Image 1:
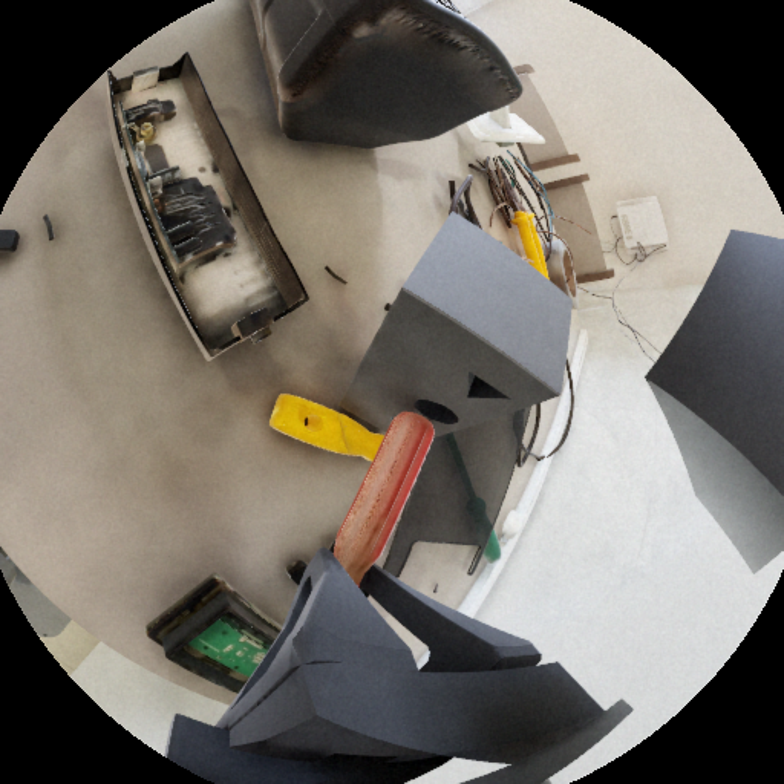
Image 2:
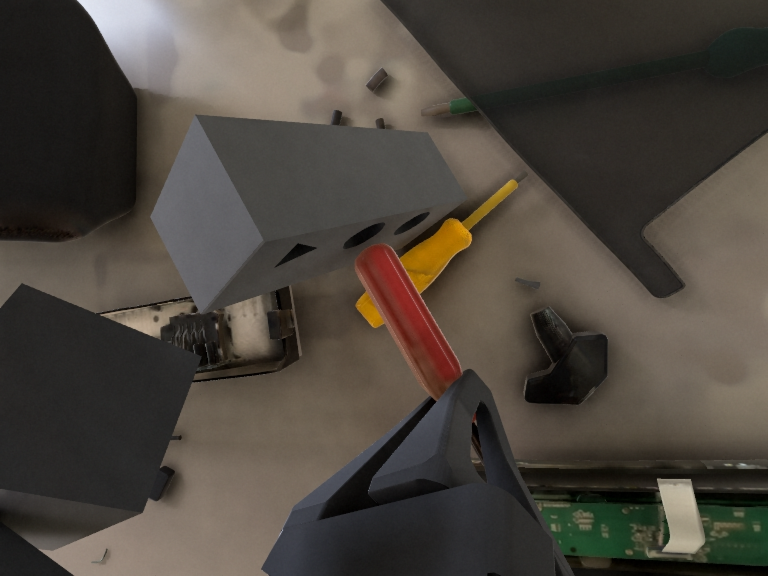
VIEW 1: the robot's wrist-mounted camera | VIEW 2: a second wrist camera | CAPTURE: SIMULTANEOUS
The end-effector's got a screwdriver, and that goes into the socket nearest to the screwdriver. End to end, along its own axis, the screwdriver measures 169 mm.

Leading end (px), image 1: [418, 416]
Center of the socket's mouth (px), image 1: [435, 412]
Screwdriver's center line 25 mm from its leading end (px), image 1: [393, 471]
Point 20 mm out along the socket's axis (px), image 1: [416, 456]
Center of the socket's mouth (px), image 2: [364, 236]
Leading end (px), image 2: [367, 248]
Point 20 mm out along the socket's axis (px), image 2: [389, 280]
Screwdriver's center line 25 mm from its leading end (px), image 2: [398, 301]
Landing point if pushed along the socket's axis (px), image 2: [363, 240]
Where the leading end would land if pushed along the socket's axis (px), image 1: [422, 408]
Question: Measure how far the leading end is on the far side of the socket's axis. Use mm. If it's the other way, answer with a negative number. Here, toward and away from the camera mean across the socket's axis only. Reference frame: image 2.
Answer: 6
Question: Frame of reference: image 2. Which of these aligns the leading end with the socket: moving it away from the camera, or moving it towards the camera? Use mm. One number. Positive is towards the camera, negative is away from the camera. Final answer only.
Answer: 6
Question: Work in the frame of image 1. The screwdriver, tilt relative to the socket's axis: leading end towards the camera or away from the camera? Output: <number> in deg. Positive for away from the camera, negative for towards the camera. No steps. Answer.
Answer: 0
